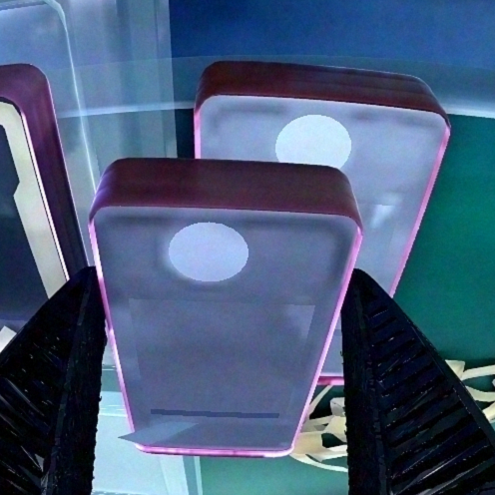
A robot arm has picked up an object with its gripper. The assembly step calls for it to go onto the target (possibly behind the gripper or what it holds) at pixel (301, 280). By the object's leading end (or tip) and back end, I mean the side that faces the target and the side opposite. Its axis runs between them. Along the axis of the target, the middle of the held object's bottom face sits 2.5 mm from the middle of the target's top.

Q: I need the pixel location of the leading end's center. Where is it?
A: [219, 327]

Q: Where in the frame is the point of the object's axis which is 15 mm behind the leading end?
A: [218, 372]

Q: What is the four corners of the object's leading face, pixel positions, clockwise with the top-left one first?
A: [100, 155], [354, 165], [286, 423], [141, 418]

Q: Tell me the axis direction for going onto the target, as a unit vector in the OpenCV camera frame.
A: [0.04, -0.76, 0.65]

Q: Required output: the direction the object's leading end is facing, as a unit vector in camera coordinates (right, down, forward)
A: [0.02, -0.74, 0.68]

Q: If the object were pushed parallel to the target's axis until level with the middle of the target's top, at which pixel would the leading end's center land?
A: [219, 320]

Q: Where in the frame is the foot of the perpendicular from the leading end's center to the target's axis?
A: [302, 287]

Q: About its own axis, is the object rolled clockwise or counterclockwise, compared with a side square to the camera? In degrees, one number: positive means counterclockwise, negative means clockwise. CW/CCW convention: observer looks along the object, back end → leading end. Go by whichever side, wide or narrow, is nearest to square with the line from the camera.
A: -1

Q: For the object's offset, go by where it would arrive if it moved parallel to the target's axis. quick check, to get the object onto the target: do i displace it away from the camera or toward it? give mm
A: toward the camera, 15.6 mm

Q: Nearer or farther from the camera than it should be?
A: farther

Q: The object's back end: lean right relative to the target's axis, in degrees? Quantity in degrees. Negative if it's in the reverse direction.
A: 1

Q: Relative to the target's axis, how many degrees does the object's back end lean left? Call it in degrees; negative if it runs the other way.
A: -1

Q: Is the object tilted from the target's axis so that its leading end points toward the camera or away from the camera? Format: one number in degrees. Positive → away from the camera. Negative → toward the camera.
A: 2

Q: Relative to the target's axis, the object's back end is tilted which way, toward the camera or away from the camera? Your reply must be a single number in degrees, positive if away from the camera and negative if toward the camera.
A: -2
